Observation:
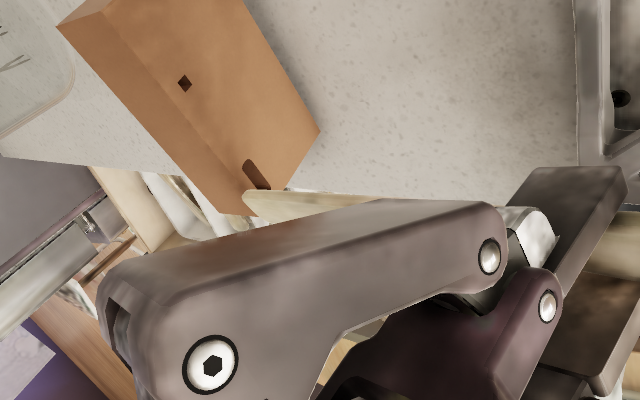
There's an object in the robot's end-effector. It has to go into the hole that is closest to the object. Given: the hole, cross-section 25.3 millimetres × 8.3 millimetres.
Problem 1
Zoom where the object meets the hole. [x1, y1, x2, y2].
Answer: [170, 60, 400, 290]
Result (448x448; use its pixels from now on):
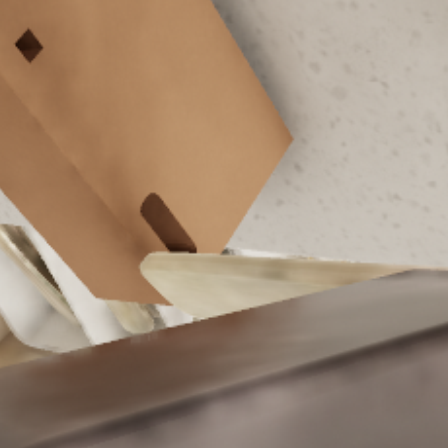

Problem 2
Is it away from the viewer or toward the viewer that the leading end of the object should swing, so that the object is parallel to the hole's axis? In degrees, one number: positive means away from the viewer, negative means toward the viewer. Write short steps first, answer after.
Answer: Leading end at (161, 283)
50 mm back along its center line: (266, 294)
If it were straight, that would be at (310, 295)
The difference has a component of 37.4 px toward the viewer
At about 2.7 px/mm, that's 37.4 / 2.7 = 13.9 mm
Its rear end leans asin(13.9 / 50) = 16° that way, so its leading end points away from the viewer
=> -16

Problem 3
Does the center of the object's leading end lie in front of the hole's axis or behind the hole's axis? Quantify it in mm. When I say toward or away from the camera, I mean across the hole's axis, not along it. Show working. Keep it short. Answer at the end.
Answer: Leading end at (161, 283), hole at (169, 230)
Gap along the axis ≈ 6.3 mm
Pushed straight in, it lands at (145, 282)
Its miss has a component of 21.3 px toward the viewer
Scale that way ≈ 2.66 px/mm
Offset = 21.3 / 2.66 = 8.0 mm
=> 8.0 mm in front

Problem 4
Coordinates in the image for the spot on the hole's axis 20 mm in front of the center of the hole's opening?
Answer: (223, 232)

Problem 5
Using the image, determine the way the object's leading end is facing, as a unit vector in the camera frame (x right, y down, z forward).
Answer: [-0.58, -0.04, 0.81]

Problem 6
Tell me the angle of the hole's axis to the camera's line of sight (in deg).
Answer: 44

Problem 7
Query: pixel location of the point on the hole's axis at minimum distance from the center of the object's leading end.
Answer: (186, 231)
